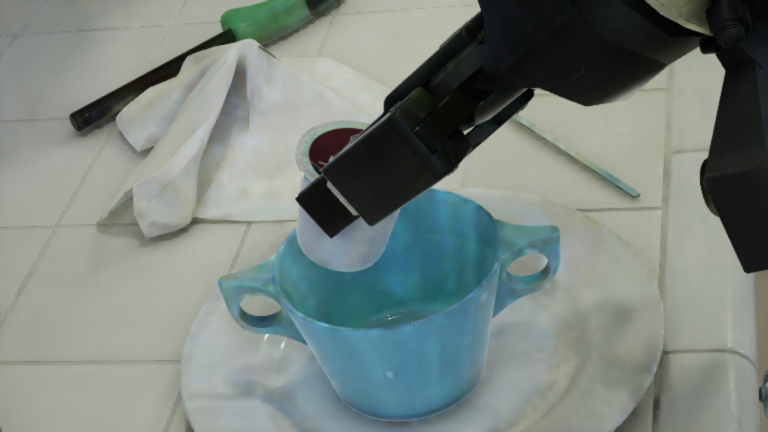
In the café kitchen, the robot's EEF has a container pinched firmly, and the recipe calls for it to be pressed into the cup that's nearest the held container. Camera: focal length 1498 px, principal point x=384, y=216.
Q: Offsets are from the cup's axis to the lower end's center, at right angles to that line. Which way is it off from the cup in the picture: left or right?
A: Left
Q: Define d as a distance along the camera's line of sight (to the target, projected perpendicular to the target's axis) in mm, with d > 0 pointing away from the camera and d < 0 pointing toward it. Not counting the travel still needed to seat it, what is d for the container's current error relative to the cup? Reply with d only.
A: 3.4
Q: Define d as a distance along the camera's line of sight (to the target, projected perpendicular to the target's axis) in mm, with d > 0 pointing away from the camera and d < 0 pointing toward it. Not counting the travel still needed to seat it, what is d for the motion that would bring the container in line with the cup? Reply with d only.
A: -3.4
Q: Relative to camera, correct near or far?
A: Near
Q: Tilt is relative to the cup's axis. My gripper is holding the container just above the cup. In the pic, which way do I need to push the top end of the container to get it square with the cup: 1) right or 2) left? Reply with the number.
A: 2
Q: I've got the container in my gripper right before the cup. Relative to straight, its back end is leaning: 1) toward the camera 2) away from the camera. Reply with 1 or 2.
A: 1
